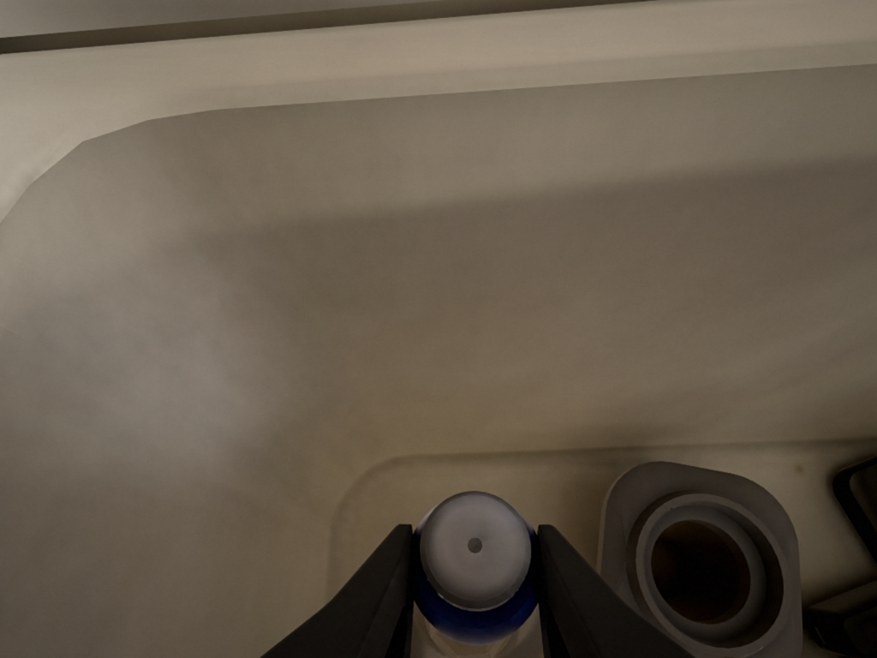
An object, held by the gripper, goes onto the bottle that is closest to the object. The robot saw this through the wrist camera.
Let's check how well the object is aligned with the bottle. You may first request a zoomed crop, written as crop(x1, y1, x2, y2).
crop(340, 368, 630, 658)
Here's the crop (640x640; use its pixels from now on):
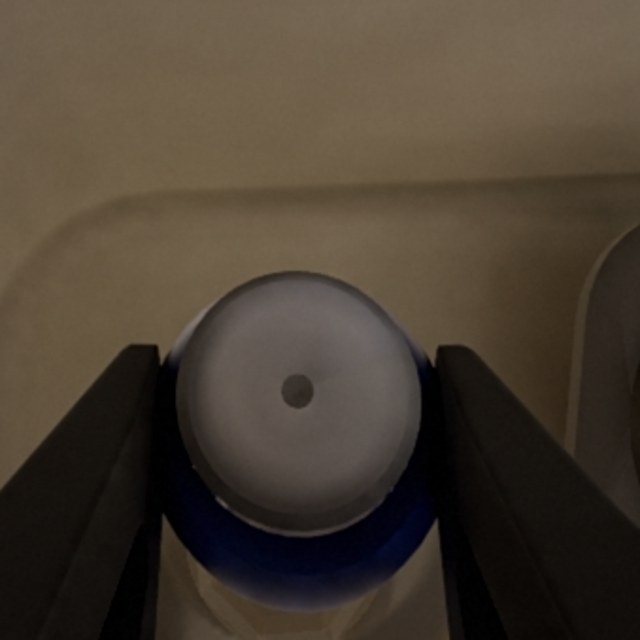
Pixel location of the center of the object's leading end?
x=298, y=452
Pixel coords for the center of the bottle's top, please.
x=285, y=543
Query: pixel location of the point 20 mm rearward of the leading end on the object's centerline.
x=297, y=415
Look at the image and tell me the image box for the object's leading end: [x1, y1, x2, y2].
[162, 311, 437, 612]
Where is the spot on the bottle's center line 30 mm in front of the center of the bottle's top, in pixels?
x=281, y=578
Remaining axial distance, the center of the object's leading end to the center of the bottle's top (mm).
Can't tell exactly from nearly end-on: probably 11 to 27 mm. A look from the side would settle it.
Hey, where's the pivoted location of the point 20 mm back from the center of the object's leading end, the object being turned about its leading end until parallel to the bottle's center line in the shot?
x=298, y=460
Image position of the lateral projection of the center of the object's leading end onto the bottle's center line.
x=282, y=569
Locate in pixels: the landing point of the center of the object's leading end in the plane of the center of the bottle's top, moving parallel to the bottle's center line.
x=298, y=446
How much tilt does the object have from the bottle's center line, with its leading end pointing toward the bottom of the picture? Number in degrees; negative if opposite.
10
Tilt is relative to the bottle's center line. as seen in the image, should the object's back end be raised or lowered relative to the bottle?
it should be lowered.
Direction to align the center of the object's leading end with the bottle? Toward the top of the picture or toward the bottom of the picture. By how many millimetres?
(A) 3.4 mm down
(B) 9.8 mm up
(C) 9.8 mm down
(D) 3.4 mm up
C
